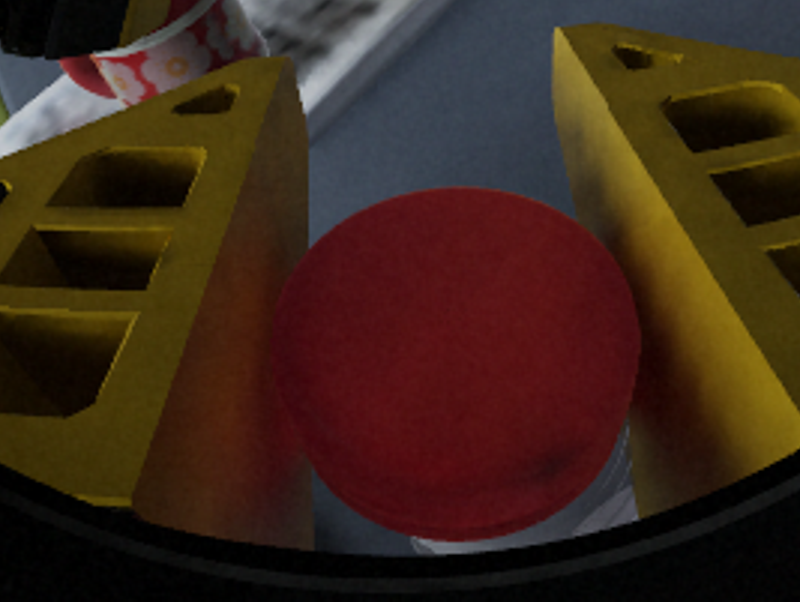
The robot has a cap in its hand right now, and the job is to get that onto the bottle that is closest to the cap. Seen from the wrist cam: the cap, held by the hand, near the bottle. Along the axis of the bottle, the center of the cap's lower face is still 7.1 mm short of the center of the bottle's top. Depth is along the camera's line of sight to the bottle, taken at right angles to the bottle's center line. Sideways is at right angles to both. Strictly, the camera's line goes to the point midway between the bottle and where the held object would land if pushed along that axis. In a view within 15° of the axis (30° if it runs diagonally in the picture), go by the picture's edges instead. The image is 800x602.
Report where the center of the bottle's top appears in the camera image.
[490, 424]
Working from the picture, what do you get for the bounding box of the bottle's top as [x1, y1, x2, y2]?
[365, 312, 625, 547]
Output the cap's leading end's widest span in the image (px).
328 px
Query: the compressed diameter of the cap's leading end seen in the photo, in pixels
275 px
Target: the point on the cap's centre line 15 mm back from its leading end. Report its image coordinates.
[453, 327]
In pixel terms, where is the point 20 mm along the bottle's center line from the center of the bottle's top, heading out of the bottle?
[398, 333]
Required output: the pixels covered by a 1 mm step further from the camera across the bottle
7.8
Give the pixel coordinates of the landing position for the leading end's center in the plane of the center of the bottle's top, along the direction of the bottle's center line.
[489, 424]
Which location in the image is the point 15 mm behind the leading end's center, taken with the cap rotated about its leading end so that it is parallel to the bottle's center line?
[386, 322]
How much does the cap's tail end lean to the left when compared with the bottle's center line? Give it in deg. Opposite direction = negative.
-15
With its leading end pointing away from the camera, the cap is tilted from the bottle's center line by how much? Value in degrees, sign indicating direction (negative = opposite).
18
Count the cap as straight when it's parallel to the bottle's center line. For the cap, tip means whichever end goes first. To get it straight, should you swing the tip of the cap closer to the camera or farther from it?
closer
